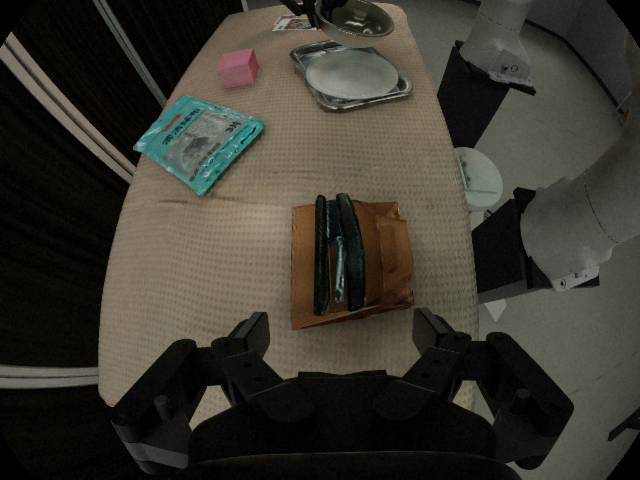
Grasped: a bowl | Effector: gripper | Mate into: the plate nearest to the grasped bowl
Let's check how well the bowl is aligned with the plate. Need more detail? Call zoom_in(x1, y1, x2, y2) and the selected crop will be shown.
zoom_in(220, 0, 410, 190)
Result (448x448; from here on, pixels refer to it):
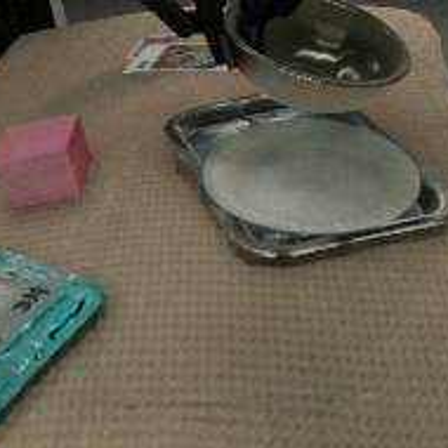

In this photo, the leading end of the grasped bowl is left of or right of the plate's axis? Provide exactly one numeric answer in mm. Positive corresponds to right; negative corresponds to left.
-8.4

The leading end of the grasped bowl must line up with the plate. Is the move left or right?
right

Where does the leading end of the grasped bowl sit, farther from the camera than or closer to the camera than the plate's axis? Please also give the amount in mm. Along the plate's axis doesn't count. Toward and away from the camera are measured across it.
Hard to tell from this view: somewhere between 5.0 mm closer and 11.0 mm farther. I'd look again from closer, or from another side.

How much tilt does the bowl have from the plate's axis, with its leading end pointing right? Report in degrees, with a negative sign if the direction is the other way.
-13

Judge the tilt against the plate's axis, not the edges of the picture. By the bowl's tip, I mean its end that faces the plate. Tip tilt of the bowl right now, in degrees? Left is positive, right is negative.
+13°

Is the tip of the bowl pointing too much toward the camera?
No

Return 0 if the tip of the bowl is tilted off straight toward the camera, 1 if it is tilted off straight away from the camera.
1

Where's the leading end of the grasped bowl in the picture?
(303, 84)

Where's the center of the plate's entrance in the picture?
(312, 168)

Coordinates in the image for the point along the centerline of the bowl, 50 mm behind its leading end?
(319, 35)

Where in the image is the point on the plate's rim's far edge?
(312, 120)

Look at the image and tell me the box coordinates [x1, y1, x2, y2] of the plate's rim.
[209, 120, 415, 228]

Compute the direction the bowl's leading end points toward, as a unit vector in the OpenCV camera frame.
[-0.15, 0.14, 0.98]

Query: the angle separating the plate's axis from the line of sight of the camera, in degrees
56 degrees

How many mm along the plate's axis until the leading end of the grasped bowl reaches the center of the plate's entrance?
Hard to tell at this size: probably 73 to 129 mm. A closer look would help.

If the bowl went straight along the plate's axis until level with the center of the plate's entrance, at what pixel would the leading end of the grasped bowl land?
(302, 165)
